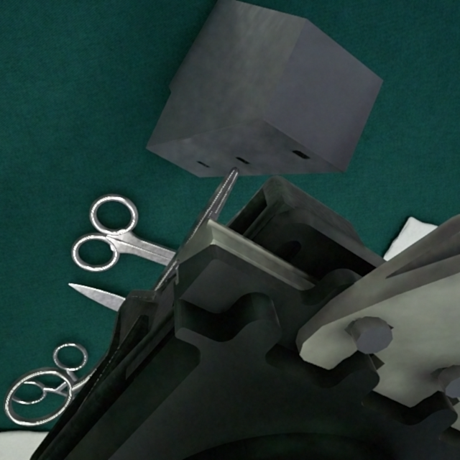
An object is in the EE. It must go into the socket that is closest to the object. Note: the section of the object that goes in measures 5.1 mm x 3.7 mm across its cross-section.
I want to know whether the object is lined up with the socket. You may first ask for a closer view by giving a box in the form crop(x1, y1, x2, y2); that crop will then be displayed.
crop(180, 130, 280, 230)
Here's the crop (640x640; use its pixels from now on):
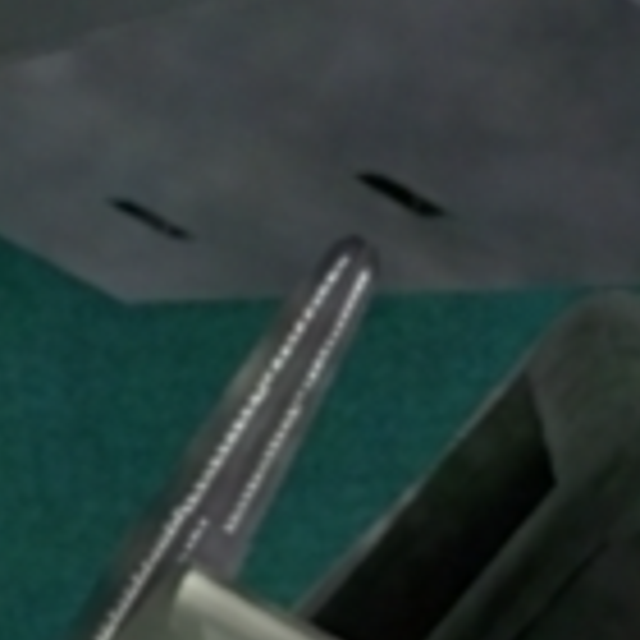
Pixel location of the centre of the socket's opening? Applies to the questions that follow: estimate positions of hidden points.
[401, 194]
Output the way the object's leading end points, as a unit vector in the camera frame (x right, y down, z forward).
[0.51, -0.86, -0.03]
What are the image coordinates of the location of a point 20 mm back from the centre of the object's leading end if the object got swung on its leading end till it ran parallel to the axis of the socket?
[236, 535]
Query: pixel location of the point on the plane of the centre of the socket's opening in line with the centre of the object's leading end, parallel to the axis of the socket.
[385, 196]
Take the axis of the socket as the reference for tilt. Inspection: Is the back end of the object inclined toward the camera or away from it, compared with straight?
The back end is inclined 8° away from the camera.
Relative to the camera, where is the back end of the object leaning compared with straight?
Away from the camera
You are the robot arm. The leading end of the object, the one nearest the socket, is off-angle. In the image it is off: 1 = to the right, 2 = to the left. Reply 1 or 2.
1
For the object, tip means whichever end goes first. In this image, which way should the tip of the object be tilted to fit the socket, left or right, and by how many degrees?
Left, 7 degrees
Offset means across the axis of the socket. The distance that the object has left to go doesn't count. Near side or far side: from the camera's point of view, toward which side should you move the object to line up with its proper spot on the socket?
Near side
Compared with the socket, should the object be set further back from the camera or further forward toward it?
Further forward
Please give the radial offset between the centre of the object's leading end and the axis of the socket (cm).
0.2 cm
